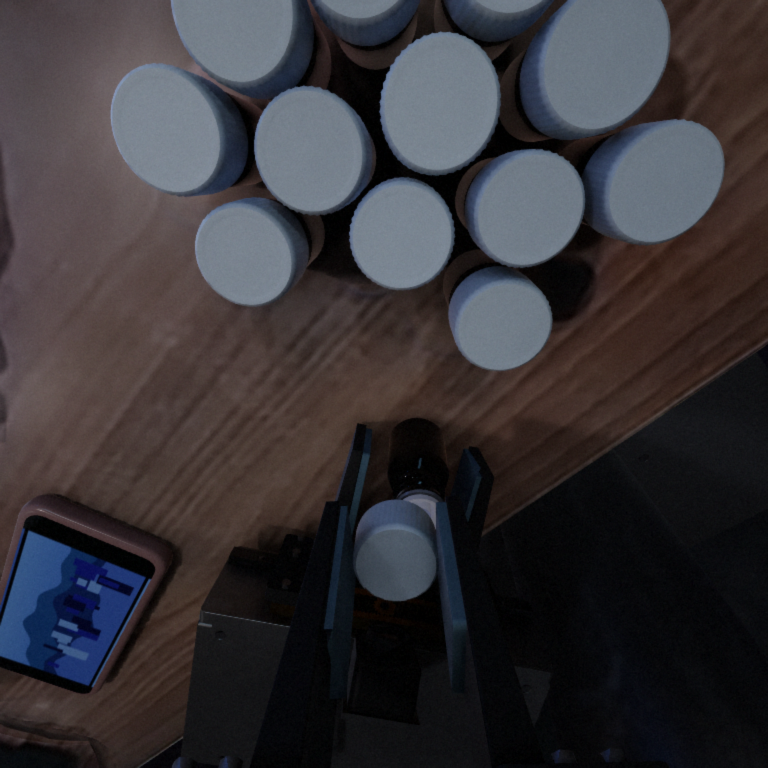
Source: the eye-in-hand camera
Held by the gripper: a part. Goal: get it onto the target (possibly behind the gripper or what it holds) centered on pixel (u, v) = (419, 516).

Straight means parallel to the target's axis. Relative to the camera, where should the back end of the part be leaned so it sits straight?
Away from the camera

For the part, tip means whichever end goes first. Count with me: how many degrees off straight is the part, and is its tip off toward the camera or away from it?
15 degrees, away from the camera.

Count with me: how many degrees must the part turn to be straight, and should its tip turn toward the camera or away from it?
15 degrees, toward the camera.

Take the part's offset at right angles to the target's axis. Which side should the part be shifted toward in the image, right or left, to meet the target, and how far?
Right, 8.4 mm

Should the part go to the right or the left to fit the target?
It should go to the right.

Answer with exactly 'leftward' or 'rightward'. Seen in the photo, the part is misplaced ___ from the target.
leftward
